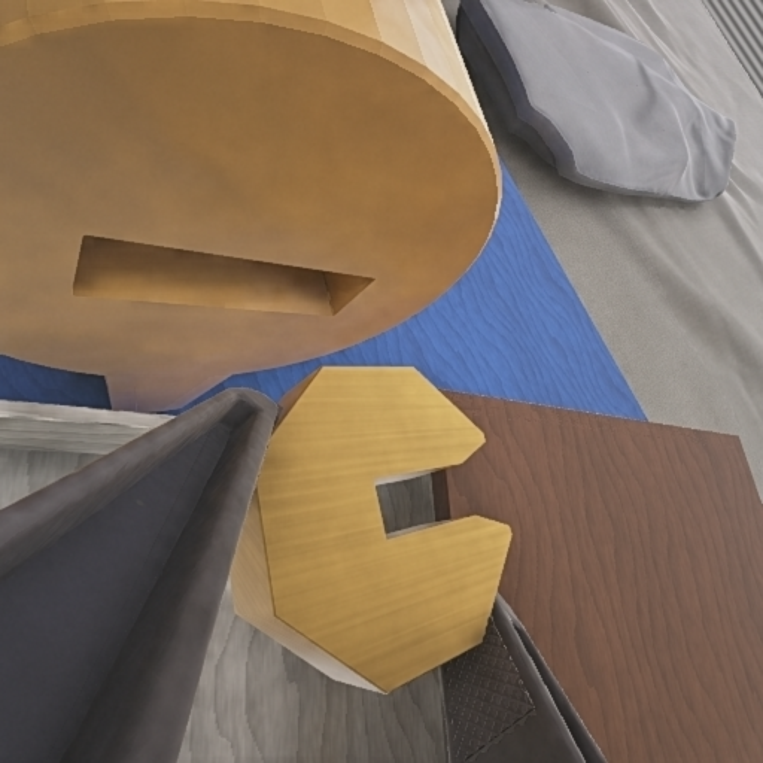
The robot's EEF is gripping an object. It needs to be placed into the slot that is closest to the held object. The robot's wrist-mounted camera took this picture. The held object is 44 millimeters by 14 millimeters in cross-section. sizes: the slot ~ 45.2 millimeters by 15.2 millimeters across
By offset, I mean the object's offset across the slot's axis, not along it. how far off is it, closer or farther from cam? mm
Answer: farther, 6.9 mm
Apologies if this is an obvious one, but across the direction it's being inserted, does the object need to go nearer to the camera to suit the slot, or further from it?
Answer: nearer
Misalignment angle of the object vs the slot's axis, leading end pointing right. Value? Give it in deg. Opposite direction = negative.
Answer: 1
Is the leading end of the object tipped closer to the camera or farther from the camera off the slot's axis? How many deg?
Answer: 0 degrees
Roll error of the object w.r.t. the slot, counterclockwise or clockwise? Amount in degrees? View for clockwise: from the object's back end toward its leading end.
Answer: 2 degrees counterclockwise
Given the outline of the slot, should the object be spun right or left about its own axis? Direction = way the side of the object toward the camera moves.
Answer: right
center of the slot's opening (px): (241, 286)
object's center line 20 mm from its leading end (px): (374, 497)
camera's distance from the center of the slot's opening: 8.1 cm
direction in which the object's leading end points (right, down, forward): [-0.22, -0.94, 0.26]
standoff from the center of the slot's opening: 17.4 mm
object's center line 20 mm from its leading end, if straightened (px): (376, 496)
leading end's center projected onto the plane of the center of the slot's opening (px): (328, 290)
